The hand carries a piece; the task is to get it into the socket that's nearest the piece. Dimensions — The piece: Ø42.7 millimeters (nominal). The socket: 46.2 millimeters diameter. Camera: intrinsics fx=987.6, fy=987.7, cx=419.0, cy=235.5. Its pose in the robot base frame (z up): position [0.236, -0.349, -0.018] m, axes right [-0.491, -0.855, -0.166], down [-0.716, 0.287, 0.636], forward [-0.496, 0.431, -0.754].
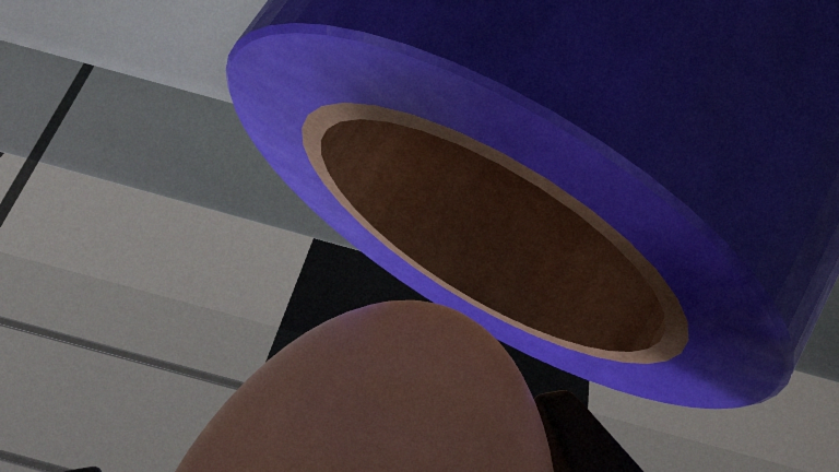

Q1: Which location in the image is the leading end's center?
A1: (448, 313)
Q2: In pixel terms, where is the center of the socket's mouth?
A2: (484, 244)
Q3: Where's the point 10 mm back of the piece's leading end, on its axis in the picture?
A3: (418, 391)
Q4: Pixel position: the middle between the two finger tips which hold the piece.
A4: (315, 450)
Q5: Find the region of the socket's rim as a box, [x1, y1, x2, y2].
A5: [320, 120, 664, 351]
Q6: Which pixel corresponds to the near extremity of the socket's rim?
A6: (524, 178)
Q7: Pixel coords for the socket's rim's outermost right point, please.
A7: (653, 346)
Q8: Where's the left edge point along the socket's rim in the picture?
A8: (320, 145)
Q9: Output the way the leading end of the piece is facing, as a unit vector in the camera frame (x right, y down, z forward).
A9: [0.35, -0.86, 0.37]
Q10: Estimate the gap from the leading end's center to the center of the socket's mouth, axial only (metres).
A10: 0.0094 m
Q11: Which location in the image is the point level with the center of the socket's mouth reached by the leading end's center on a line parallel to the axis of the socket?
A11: (487, 248)
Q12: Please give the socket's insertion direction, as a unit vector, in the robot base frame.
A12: [0.18, -0.54, -0.82]
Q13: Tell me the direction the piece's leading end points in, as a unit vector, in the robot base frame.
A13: [0.26, -0.39, -0.88]
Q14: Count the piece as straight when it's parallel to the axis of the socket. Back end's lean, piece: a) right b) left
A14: a
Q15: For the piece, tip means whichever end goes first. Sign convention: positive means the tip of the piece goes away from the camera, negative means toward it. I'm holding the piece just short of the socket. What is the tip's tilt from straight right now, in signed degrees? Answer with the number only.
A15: 4
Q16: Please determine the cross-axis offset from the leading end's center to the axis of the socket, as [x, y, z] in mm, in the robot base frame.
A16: [0.8, 0.0, 0.2]
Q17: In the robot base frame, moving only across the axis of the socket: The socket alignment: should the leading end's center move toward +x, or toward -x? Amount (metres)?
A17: +x, 0.0008 m
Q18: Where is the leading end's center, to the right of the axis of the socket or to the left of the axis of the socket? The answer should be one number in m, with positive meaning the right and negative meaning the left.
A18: 0.0006
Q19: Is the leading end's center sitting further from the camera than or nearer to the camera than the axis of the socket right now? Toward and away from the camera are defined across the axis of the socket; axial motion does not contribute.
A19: Further
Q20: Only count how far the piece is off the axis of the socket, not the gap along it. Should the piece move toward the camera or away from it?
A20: toward
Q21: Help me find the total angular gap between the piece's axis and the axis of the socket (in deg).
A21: 10 deg
